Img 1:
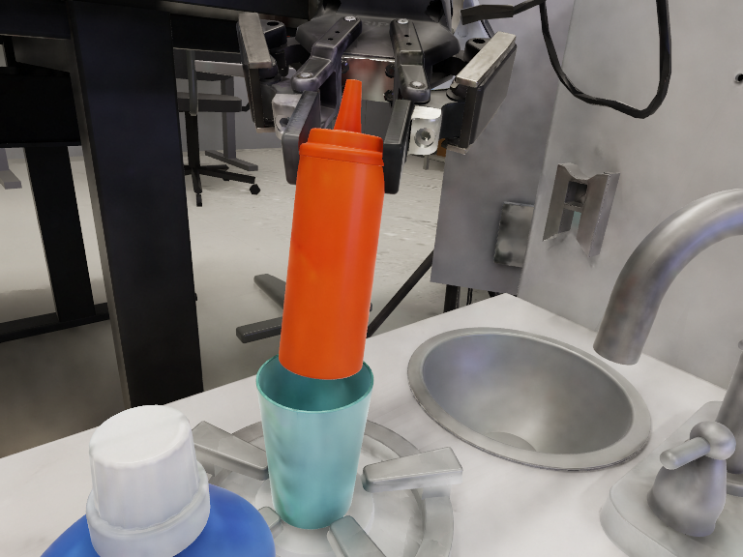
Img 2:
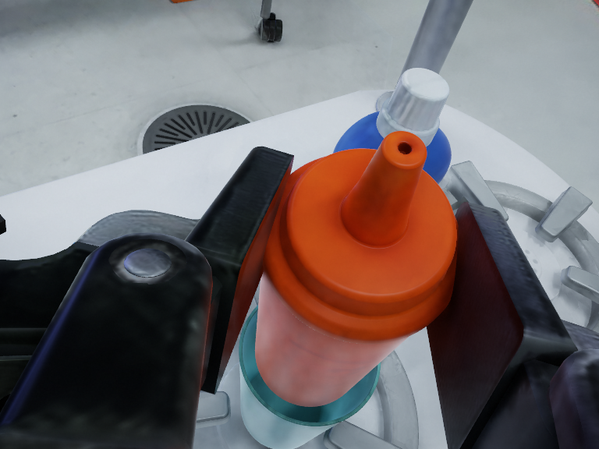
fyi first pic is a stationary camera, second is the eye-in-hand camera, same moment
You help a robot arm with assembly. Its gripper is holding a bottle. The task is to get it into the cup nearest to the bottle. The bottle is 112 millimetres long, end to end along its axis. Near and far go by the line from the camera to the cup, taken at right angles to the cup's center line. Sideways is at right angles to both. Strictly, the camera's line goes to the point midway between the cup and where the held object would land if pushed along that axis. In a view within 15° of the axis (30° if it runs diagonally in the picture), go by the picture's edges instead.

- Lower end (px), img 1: (320,362)
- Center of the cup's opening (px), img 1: (315,376)
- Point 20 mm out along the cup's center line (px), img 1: (317,334)
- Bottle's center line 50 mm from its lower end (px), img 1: (334,244)
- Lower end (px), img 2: (308,350)
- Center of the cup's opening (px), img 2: (311,350)
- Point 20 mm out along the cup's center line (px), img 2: (323,325)
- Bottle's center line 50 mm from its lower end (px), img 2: (332,302)
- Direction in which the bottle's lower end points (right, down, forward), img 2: [-0.09, 0.45, 0.89]
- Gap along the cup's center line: 5.4 mm
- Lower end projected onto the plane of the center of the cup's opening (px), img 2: (305,356)
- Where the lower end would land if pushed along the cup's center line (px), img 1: (320,373)

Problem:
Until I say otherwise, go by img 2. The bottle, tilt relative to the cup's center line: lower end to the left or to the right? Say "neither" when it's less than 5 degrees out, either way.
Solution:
neither

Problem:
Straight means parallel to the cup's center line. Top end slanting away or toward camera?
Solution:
toward

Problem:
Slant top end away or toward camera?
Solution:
away

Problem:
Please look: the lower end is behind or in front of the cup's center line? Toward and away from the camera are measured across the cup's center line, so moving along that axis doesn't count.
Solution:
In front

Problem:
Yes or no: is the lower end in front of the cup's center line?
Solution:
Yes
